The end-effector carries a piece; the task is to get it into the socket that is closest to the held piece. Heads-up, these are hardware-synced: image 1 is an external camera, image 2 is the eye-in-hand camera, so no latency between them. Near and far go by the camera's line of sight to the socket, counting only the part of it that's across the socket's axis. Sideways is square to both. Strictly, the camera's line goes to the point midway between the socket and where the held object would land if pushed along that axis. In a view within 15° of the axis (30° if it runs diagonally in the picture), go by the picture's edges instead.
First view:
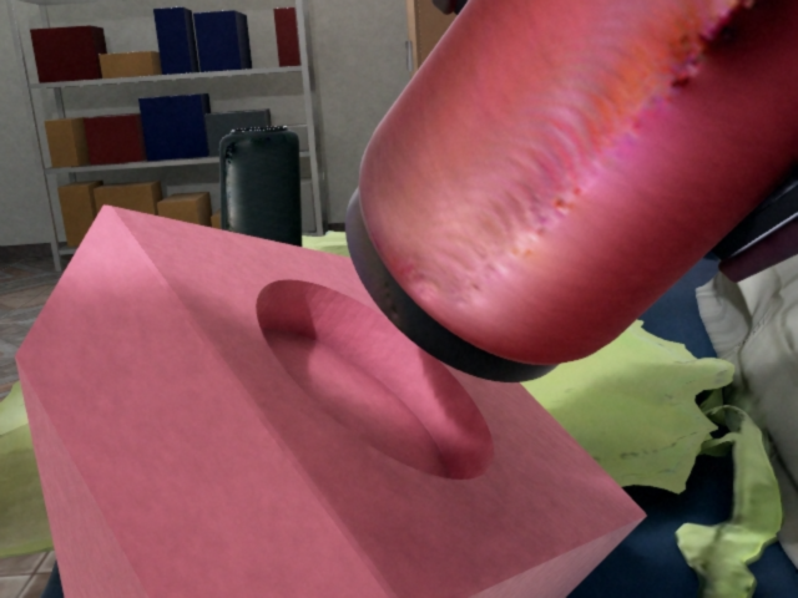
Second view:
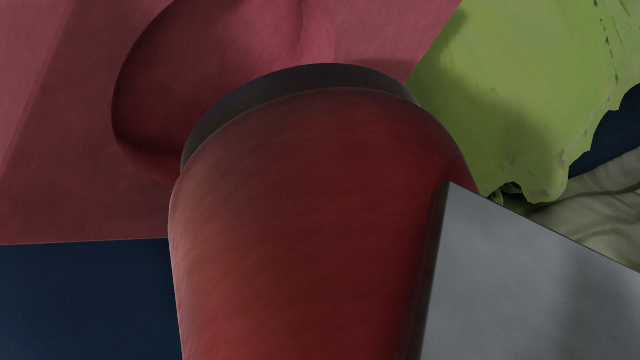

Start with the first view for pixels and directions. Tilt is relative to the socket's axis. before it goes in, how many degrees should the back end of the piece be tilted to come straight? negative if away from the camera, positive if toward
-23.8°
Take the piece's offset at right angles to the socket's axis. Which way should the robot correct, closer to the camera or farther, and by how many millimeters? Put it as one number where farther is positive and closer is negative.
-1.2 mm
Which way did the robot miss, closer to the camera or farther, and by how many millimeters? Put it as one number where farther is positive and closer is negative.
+1.2 mm
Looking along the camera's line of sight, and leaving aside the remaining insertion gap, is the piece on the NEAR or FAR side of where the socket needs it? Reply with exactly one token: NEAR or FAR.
FAR
